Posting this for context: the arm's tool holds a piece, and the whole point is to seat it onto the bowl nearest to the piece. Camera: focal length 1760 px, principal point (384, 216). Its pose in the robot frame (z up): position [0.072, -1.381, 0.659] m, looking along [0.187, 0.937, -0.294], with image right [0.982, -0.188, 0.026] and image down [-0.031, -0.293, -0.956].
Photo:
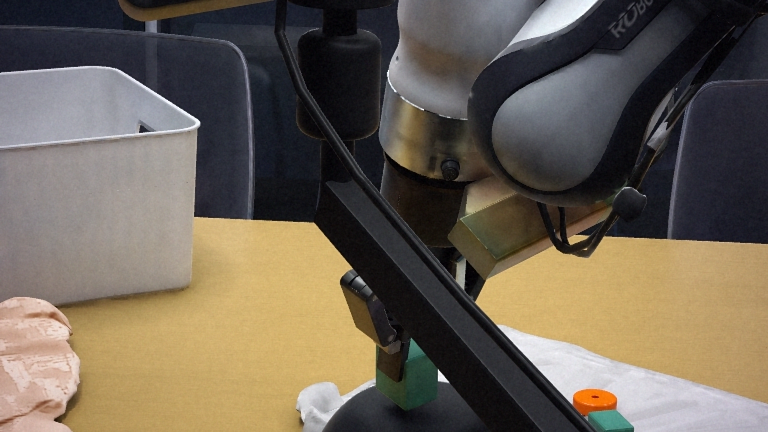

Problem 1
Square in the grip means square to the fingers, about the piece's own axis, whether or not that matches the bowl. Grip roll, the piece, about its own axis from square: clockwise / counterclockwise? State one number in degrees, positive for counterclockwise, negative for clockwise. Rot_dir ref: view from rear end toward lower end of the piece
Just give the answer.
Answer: -8

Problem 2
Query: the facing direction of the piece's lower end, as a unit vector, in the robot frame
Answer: [0.05, 0.17, -0.98]

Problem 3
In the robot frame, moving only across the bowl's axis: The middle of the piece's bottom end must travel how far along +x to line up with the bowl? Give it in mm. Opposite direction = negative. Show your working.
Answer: Move right ≈ 11.7 mm, along [0.98, -0.22, 0.00]
Move to the far side ≈ 14.3 mm, along [0.22, 0.98, 0.00]
x: 11.7 × 0.98 + 14.3 × 0.22 = 14.6 mm
Answer: +14.6

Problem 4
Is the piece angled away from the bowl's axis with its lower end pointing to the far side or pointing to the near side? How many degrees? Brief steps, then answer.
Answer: Lower end at (406, 394)
20 mm back along its center line: (406, 370)
If it were straight, that would be at (407, 367)
The difference has a component of 1.9 px to the near side
At about 0.54 px/mm, that's 1.9 / 0.54 = 3.5 mm
Its rear end leans asin(3.5 / 20) = 10° that way, so its lower end points to the far side
Answer: 10° to the far side

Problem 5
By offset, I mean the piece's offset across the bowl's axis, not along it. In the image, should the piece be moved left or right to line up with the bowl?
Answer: Right

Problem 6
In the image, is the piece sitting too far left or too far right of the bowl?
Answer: Left

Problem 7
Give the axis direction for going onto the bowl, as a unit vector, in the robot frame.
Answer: [0.00, 0.00, -1.00]

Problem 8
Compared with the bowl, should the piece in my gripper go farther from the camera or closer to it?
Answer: It should go farther from the camera.

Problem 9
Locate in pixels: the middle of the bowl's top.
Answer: (422, 403)

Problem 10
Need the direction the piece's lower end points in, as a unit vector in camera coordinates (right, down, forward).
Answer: [-0.01, 0.89, 0.46]

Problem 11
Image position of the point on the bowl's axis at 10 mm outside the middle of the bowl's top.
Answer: (422, 390)

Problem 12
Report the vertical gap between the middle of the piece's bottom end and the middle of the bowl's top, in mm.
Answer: 12.7

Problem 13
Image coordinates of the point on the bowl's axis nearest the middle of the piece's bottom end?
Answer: (423, 386)

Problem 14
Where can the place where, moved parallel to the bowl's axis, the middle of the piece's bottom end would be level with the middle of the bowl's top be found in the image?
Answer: (405, 410)
